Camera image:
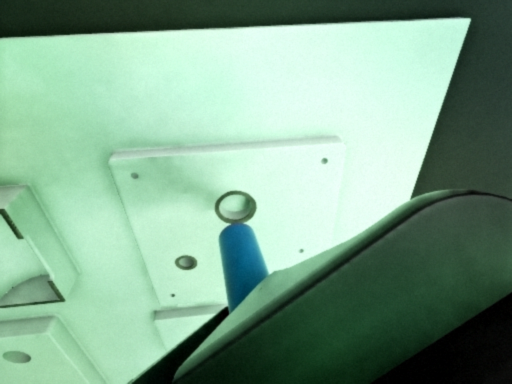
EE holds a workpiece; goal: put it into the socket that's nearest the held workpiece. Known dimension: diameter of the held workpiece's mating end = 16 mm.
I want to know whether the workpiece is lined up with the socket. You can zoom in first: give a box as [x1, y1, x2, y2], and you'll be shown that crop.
[160, 180, 340, 360]
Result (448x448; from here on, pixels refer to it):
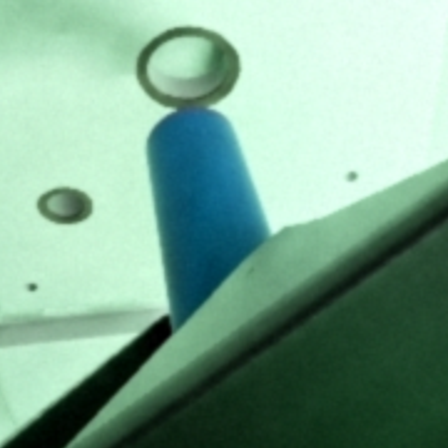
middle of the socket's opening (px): [188, 69]
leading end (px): [191, 144]
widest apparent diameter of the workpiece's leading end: 93 px
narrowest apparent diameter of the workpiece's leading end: 75 px
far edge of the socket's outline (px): [190, 101]
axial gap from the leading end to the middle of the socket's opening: 28.1 mm
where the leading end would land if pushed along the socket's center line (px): [184, 50]
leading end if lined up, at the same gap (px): [195, 165]

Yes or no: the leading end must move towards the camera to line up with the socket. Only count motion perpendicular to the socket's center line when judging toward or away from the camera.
no

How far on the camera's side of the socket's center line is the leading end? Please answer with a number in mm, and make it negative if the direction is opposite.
5.1

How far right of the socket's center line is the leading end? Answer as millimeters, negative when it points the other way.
-0.4

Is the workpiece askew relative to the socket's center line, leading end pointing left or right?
left

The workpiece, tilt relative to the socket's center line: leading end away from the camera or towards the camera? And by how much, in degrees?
9° away

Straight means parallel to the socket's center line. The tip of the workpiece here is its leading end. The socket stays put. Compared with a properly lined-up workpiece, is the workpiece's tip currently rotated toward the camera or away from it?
The tip is rotated 9° away from the camera.
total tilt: 11°
